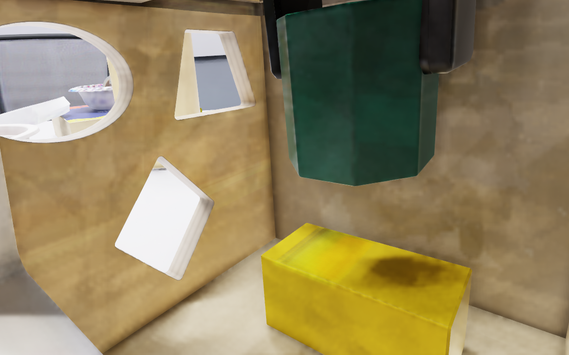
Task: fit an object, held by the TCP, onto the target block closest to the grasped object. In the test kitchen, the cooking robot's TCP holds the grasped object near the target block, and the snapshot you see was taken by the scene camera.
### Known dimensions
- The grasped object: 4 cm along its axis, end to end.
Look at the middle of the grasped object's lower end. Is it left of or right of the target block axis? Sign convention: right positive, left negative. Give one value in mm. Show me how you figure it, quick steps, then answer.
Leading end at [357, 157], target block at [359, 260]
Gap along the axis ≈ 34.7 mm
Pushed straight on, it lands at [357, 264]
Its miss has a component of 2.1 px left
Scale that way ≈ 3.28 px/mm
Offset = 2.1 / 3.28 = 0.6 mm
Answer: -0.6

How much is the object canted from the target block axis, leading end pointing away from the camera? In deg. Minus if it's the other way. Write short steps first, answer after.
If it were straight, the object would be seen about 74° from end-on
It's seen about 70° from end-on
Its tail end leans 74 - 70 = 4° towards the camera, so its leading end points away from the camera
Answer: 4

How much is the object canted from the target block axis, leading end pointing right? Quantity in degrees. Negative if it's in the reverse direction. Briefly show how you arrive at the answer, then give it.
Leading end at [357, 157]
30 mm back along its center line: [353, 48]
If it were straight, that would be at [358, 48]
The difference has a component of 4.6 px left
At about 3.96 px/mm, that's 4.6 / 3.96 = 1.2 mm
Its tail end leans asin(1.2 / 30) = 2° that way, so its leading end points right
Answer: 2

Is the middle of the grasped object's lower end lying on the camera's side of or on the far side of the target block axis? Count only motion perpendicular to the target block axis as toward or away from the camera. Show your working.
Leading end at [357, 157], target block at [359, 260]
Gap along the axis ≈ 34.7 mm
Pushed straight on, it lands at [357, 264]
Its miss has a component of 3.5 px towards the camera
Scale that way ≈ 1.78 px/mm
Offset = 3.5 / 1.78 = 2.0 mm
Answer: camera's side
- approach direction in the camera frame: [0.06, 0.96, 0.27]
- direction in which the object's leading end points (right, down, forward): [0.12, 0.94, 0.33]
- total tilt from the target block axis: 5°
